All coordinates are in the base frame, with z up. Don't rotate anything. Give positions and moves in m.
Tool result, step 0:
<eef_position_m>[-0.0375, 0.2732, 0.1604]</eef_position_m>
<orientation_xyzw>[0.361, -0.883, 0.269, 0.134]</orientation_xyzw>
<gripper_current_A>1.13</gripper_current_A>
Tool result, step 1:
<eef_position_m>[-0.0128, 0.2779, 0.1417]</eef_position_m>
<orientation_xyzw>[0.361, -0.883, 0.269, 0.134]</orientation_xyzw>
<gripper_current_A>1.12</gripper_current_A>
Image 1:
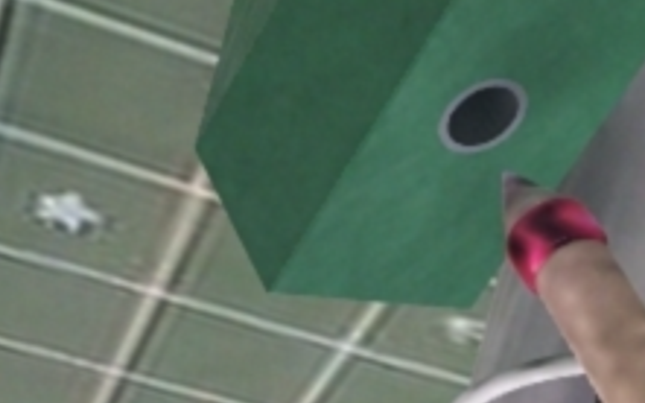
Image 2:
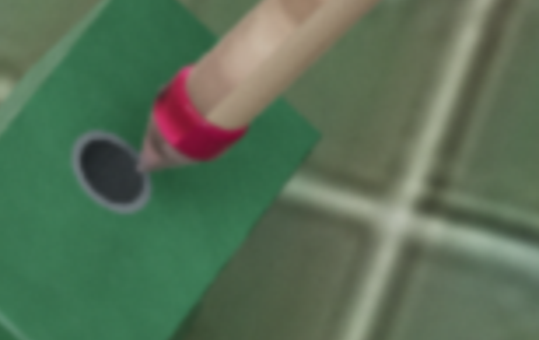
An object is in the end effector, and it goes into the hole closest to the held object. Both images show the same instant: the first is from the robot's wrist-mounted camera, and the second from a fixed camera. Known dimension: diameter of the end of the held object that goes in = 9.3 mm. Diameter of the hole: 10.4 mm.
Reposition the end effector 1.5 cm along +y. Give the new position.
[-0.0128, 0.2929, 0.1417]

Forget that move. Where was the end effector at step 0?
[-0.0375, 0.2732, 0.1604]
